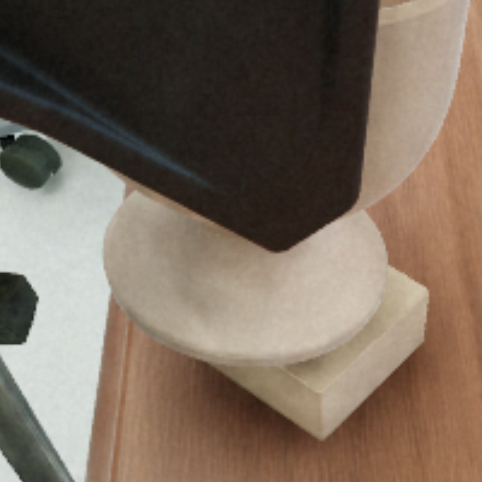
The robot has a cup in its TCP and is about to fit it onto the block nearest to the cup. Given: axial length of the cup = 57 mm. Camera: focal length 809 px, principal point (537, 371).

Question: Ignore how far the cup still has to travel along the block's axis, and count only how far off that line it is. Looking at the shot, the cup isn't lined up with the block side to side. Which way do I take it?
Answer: Right
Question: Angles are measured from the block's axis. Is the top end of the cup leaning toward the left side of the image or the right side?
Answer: Right side
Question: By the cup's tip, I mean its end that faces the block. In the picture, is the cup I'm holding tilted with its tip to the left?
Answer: Yes
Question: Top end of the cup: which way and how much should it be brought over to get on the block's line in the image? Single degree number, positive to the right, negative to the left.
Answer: -5°
